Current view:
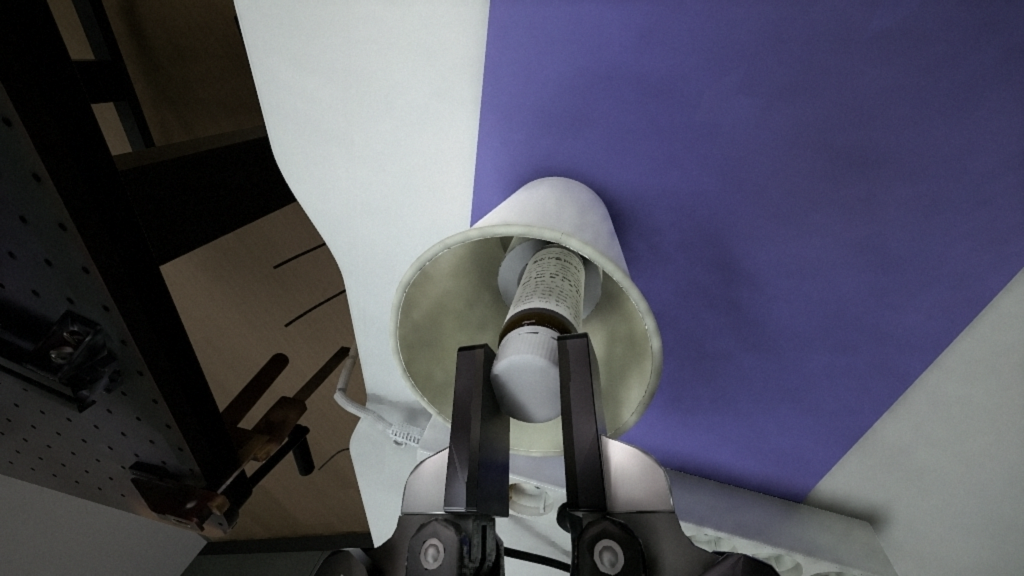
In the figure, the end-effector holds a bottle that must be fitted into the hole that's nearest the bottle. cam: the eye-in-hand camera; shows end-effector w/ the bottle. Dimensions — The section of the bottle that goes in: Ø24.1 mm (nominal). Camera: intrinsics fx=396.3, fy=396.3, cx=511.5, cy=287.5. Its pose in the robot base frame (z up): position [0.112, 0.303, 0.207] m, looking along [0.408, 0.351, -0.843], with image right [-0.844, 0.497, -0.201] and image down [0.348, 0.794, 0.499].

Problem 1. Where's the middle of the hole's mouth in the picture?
[548, 285]

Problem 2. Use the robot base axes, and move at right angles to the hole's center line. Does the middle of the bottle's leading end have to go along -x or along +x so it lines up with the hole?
+x

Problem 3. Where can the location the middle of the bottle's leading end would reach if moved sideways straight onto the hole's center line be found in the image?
[547, 289]

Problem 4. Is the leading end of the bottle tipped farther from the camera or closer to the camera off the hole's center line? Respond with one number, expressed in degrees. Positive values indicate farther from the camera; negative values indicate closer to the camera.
5

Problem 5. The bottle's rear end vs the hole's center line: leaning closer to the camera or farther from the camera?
closer

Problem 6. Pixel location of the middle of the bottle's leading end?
[556, 269]

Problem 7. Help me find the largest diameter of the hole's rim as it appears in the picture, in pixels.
63 px

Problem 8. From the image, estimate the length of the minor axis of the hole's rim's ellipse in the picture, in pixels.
54 px

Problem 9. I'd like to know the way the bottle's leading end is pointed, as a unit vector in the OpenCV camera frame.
[0.19, -0.42, 0.89]

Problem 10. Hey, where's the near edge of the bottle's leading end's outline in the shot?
[562, 243]

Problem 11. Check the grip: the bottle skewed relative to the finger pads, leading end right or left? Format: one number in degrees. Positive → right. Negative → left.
1

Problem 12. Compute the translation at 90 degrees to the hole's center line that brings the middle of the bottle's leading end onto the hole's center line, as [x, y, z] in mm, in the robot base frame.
[8.0, 7.1, 0.0]

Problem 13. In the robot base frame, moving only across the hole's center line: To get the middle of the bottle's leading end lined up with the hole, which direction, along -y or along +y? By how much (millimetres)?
+y, 7.1 mm

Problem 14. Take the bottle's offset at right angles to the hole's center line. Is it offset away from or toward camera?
Toward

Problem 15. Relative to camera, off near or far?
Near

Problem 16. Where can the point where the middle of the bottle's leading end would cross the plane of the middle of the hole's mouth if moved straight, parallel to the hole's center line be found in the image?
[557, 266]

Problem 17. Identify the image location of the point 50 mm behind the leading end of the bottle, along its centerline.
[541, 330]

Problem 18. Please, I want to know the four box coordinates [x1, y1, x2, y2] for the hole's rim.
[517, 257, 580, 312]

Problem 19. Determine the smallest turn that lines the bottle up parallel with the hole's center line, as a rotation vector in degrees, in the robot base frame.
[-4, 3, 0]

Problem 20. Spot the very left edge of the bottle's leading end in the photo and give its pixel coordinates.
[529, 263]
